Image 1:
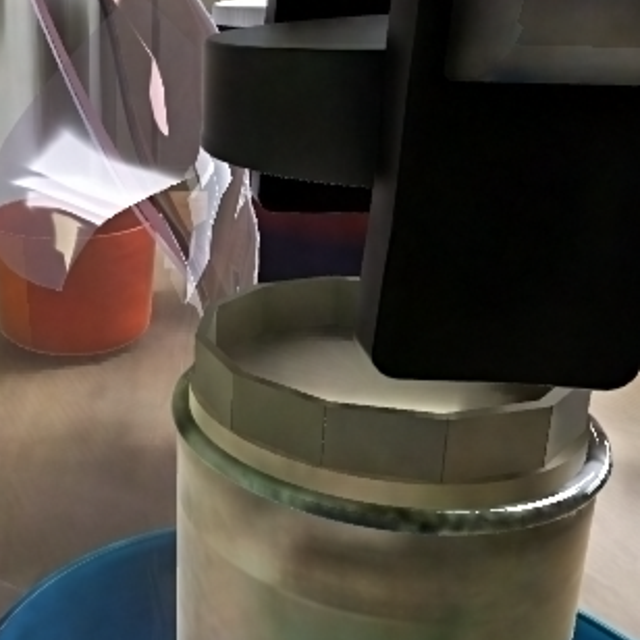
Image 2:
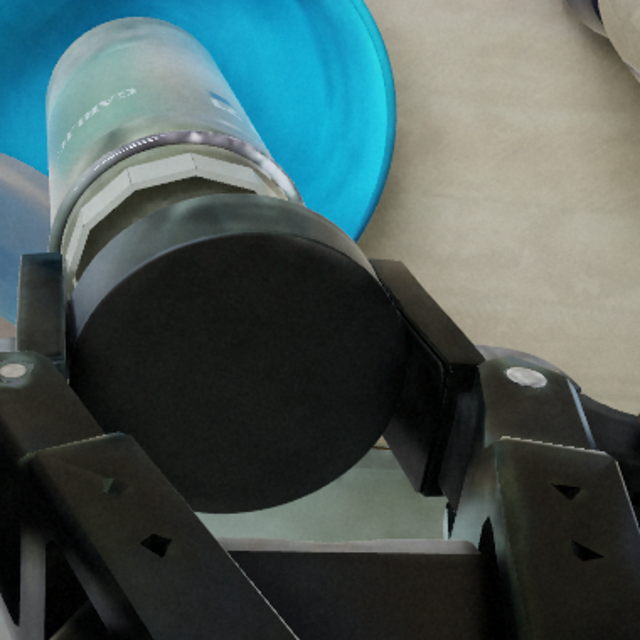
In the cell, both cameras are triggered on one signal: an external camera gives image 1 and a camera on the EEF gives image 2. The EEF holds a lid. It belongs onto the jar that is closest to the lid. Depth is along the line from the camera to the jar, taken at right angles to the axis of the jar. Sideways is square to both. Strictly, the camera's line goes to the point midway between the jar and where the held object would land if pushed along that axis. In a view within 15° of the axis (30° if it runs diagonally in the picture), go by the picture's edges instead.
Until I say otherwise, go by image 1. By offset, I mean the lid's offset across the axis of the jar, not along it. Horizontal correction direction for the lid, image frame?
left
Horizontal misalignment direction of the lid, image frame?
right
